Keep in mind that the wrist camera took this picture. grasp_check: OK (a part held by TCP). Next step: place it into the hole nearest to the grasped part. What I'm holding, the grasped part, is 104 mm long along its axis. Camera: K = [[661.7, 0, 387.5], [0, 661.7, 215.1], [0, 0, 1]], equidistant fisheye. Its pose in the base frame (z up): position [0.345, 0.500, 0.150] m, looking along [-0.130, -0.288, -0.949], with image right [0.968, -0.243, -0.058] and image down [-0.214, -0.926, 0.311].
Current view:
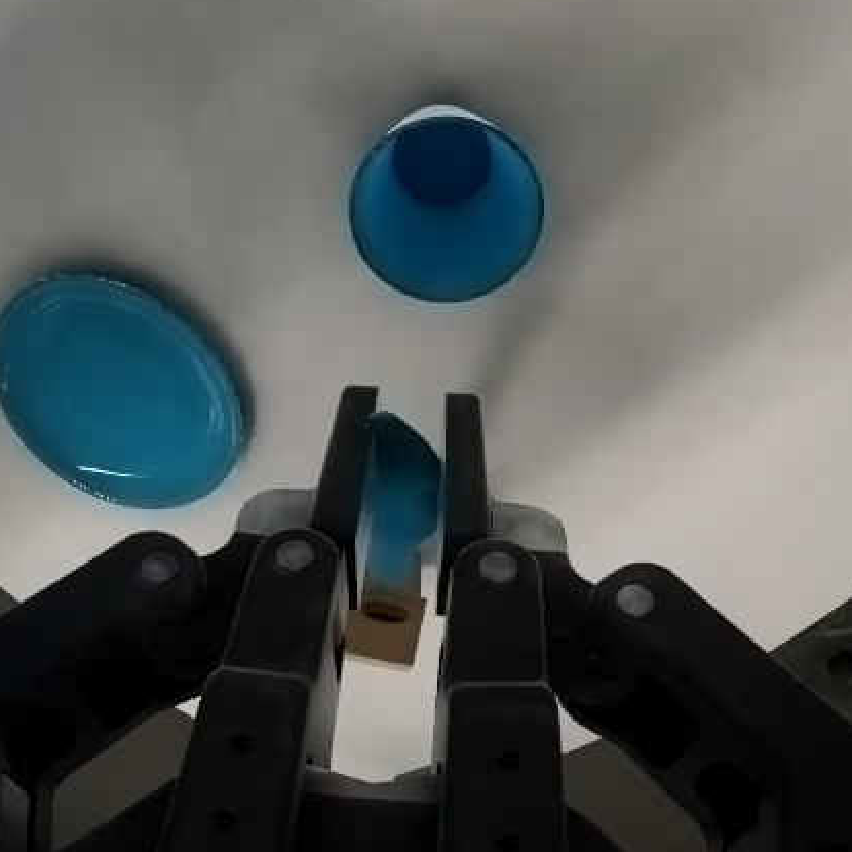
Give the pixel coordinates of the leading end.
[388, 583]
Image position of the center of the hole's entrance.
[384, 612]
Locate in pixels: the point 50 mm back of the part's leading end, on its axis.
[395, 529]
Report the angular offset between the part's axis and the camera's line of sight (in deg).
15°
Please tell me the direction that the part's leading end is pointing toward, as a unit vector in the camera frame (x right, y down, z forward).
[-0.03, 0.73, 0.68]
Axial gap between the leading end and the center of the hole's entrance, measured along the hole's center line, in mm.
Hard to tell from nearly end-on: roughly 0 to 10 mm. A look from the side would help.
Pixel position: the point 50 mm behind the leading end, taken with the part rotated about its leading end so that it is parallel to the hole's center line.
[389, 547]
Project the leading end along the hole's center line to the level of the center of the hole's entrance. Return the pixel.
[388, 584]
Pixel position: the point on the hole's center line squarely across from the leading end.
[384, 611]
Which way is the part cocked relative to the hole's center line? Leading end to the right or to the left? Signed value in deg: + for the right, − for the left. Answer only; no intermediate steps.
-1
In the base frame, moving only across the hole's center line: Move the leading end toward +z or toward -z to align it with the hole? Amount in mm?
+z, 8 mm
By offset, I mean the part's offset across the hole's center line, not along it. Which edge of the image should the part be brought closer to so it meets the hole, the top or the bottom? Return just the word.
bottom
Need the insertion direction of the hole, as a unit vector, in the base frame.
[-0.25, -0.83, -0.50]
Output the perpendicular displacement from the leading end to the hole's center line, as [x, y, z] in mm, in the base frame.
[-1.7, -4.1, 7.6]
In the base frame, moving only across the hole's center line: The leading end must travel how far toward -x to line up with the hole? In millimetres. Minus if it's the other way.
2
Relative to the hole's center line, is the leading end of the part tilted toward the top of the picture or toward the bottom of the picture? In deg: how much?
Down, 5°
